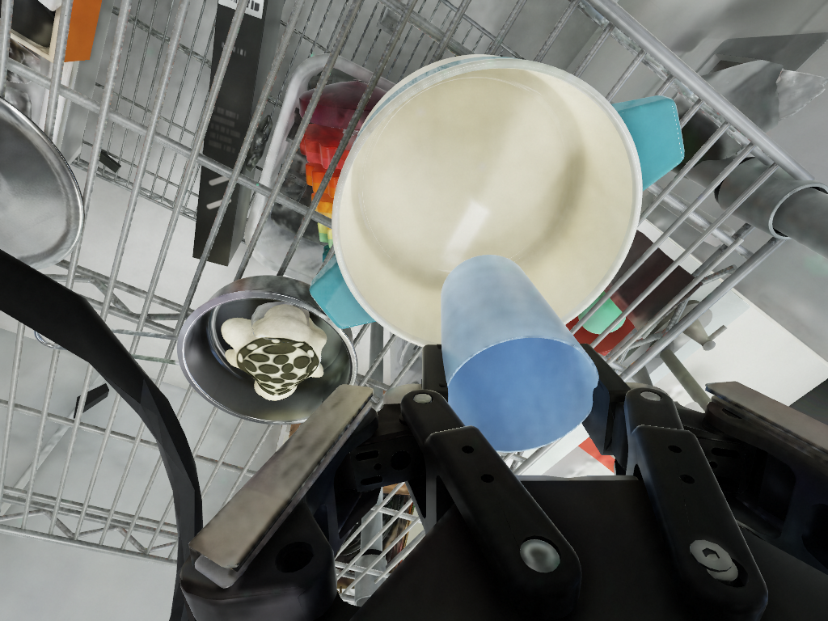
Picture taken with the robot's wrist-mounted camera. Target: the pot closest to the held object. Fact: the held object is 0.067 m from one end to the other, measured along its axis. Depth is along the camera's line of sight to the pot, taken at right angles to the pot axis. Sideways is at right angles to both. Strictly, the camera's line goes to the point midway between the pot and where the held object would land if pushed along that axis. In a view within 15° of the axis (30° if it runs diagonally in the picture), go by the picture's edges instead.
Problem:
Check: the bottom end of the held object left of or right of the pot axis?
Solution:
Left

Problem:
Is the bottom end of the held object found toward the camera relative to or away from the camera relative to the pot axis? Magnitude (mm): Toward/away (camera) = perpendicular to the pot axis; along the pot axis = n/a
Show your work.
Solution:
Leading end at (483, 292), pot at (487, 235)
Gap along the axis ≈ 1.1 mm
Pushed straight in, it lands at (483, 291)
Its miss has a component of 50.7 px away from the camera
Scale that way ≈ 2.04 px/mm
Offset = 50.7 / 2.04 = 24.9 mm
So: 24.9 mm away

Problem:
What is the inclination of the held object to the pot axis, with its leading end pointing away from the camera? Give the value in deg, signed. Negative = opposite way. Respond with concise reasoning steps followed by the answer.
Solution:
If it were straight, the held object would be seen about 34° from end-on
It's seen about 32° from end-on
Its back end leans 34 - 32 = 2° toward the camera, so its leading end points away from the camera
So: 2

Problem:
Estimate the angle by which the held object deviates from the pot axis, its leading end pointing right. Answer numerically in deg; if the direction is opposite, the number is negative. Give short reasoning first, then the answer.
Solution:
Leading end at (483, 292)
50 mm back along its center line: (509, 366)
If it were straight, that would be at (510, 370)
The difference has a component of 0.0 px left
At about 2.95 px/mm, that's 0.0 / 2.95 = 0.0 mm
Its back end leans asin(0.0 / 50) = 0° that way
So: 0
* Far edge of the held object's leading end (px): (497, 325)
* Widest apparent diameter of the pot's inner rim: 309 px
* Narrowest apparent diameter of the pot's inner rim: 270 px
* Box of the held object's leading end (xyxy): [440, 253, 527, 328]
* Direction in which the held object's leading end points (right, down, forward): [-0.04, -0.54, 0.84]
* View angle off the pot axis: 28°
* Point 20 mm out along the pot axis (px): (497, 258)
